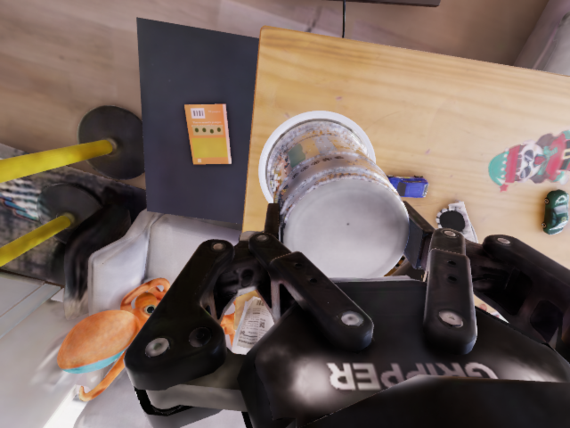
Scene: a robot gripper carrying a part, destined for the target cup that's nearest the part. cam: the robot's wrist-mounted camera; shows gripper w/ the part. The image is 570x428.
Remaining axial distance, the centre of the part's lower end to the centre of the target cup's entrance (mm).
Can't tell exactly at this size: probably 11 to 40 mm. A closer look would help.
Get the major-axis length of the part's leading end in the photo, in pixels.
106
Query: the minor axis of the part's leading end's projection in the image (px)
100
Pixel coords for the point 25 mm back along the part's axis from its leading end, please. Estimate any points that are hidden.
(320, 181)
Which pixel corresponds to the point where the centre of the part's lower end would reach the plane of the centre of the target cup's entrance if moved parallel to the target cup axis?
(315, 168)
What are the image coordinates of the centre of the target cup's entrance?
(317, 173)
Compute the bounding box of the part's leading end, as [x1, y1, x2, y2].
[265, 118, 369, 220]
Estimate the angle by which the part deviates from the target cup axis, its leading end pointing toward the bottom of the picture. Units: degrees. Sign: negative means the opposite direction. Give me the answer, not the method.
-1.4
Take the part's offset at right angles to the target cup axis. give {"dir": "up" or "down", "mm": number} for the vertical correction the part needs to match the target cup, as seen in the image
{"dir": "down", "mm": 5.4}
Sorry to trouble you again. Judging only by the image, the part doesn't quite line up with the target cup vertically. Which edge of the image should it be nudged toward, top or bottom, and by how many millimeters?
Bottom, 5.4 mm
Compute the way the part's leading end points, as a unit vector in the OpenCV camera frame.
[0.00, -0.41, 0.91]
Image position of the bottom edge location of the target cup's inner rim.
(314, 224)
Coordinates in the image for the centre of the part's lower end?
(317, 173)
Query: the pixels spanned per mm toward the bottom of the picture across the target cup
1.0
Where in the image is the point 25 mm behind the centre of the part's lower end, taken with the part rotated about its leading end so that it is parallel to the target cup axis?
(320, 180)
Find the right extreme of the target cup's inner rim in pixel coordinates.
(373, 173)
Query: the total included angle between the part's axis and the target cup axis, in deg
1.5
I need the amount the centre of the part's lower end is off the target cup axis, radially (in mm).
5.8
